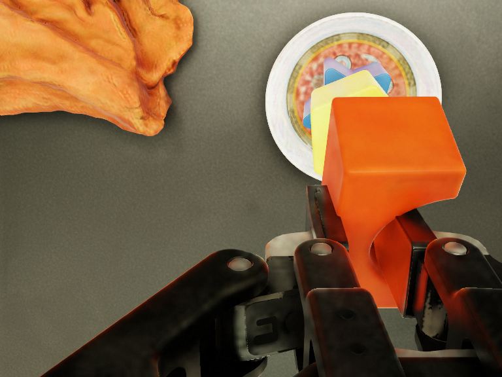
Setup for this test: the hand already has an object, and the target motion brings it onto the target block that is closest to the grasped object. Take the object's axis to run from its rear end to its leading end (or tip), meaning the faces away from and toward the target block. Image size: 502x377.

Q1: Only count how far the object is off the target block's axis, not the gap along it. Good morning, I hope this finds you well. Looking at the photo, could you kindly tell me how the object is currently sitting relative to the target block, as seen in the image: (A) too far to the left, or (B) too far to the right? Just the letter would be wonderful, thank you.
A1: B

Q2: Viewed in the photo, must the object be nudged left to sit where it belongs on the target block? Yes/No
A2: Yes

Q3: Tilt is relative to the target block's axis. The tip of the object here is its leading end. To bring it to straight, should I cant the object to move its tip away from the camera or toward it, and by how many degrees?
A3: Tip away from the camera, 27°

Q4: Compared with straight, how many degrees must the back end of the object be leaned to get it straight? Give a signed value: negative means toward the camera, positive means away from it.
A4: -27°
